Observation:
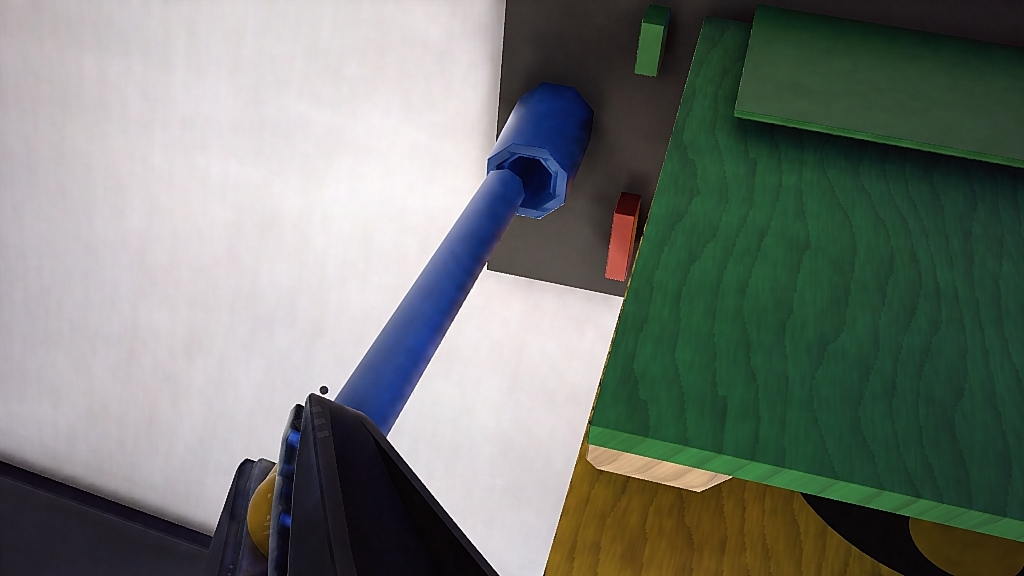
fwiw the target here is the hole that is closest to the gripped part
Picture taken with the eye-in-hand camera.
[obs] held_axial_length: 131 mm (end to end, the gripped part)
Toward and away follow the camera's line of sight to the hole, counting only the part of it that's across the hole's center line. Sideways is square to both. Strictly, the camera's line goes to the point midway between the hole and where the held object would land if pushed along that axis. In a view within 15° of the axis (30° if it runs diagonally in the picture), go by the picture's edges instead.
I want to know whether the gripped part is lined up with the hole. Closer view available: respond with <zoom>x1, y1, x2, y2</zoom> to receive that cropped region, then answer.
<zoom>430, 120, 610, 300</zoom>
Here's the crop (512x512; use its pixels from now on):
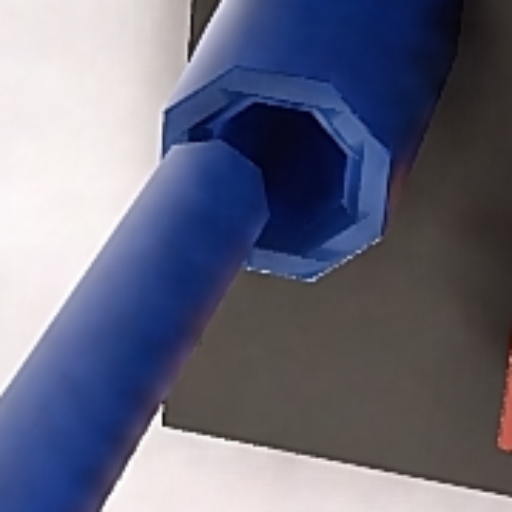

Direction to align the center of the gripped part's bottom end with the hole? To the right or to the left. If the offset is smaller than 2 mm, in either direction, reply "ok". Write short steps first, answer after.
Leading end at [215, 185], hole at [273, 175]
Gap along the axis ≈ 2.9 mm
Pushed straight in, it lands at [225, 166]
Its miss has a component of 47.5 px to the left
Scale that way ≈ 13.07 px/mm
Offset = 47.5 / 13.07 = 3.6 mm
Answer: right

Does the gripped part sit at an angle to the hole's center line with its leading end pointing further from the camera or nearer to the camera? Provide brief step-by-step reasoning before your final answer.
If it were straight, the gripped part would be seen about 34° from end-on
It's seen about 23° from end-on
Its tail end leans 34 - 23 = 11° nearer to the camera, so its leading end points further from the camera
Answer: further

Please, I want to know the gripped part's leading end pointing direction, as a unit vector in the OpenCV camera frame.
[0.20, -0.41, 0.89]

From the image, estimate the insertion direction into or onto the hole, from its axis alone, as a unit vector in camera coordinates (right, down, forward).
[0.24, -0.57, 0.79]

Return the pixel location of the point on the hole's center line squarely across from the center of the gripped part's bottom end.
[264, 194]
